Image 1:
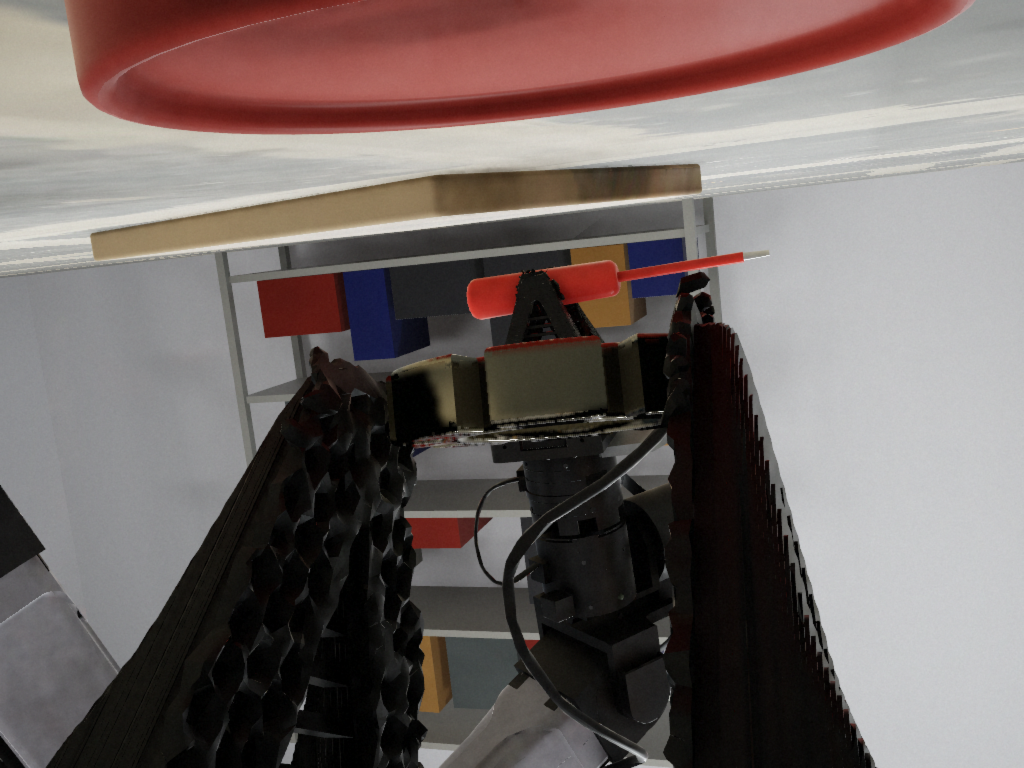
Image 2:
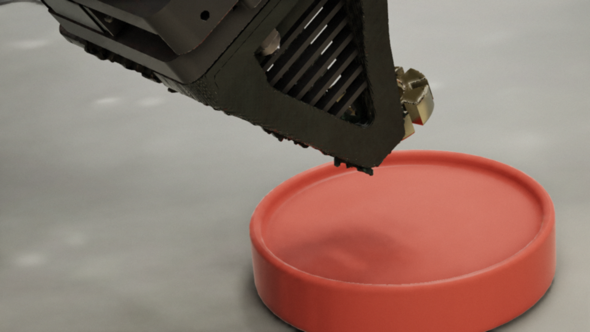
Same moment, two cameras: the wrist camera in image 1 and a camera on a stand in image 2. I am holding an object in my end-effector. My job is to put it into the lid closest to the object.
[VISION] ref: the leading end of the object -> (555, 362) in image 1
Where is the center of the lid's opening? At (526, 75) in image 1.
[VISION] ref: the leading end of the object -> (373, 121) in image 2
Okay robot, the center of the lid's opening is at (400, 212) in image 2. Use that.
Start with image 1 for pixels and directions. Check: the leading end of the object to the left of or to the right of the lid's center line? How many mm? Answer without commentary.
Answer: left, 0.1 mm
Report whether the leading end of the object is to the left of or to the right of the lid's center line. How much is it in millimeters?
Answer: left, 0.1 mm
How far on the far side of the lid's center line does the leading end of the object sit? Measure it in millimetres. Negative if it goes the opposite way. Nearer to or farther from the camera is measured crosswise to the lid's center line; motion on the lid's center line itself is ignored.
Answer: -6.5
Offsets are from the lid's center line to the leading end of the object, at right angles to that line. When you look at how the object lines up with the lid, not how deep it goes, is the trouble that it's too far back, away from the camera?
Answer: No
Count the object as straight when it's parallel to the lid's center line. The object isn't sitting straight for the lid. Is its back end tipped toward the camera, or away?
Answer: Toward
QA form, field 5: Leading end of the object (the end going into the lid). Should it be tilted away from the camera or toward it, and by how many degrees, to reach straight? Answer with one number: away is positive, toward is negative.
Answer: -15°
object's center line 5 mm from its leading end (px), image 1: (560, 408)
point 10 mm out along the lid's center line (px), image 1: (536, 166)
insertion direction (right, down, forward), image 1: [-0.11, -0.98, -0.15]
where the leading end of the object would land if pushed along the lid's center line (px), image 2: (380, 216)
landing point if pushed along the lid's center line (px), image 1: (525, 65)
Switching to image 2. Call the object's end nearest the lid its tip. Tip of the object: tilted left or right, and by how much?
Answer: Right by 14°
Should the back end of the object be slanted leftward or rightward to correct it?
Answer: It should be slanted rightward.
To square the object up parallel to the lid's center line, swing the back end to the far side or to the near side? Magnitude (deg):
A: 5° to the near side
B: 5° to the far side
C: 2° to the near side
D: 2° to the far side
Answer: B
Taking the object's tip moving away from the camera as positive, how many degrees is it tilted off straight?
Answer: 5°
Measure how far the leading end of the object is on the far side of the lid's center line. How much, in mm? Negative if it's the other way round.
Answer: -2.2
